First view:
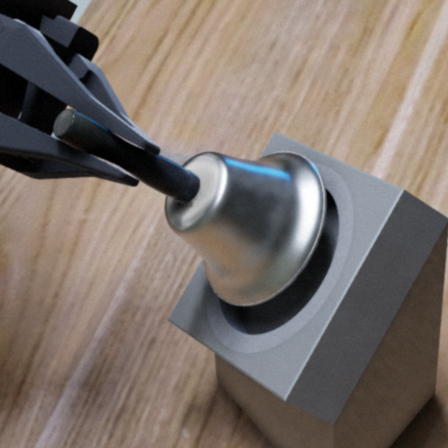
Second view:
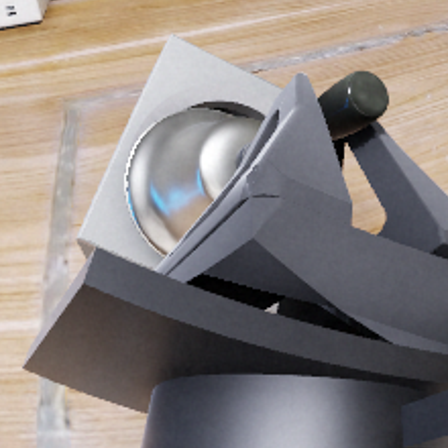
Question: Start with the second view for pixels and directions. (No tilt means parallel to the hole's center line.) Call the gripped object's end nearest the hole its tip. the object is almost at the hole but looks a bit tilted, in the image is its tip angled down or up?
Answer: its tip is angled down.
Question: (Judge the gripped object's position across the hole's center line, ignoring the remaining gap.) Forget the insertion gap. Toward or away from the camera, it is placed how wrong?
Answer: Too much toward the camera
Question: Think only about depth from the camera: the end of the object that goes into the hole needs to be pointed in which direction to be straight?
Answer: Away from the camera
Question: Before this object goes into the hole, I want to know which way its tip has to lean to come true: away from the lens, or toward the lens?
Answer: Away from the lens
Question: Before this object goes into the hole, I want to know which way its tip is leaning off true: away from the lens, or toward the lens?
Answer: Toward the lens
